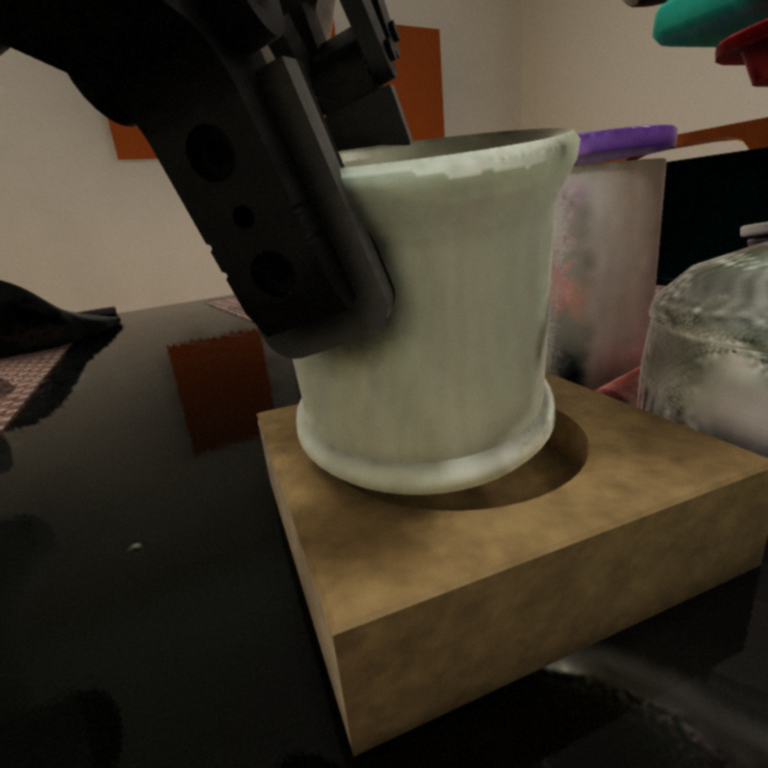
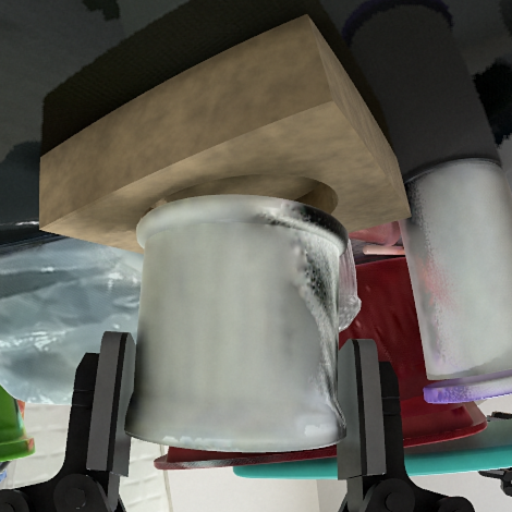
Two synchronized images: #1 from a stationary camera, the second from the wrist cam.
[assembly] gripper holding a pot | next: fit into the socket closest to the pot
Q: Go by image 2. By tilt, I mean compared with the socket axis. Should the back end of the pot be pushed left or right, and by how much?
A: Right, 10.0°
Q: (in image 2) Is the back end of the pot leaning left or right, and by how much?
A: Left, 10.0°
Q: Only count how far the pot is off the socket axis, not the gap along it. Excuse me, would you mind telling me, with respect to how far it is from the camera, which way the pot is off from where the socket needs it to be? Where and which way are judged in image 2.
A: Too near the camera
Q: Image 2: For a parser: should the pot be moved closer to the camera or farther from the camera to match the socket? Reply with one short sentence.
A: It should be moved farther from the camera.
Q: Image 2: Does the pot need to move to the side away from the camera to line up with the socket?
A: Yes
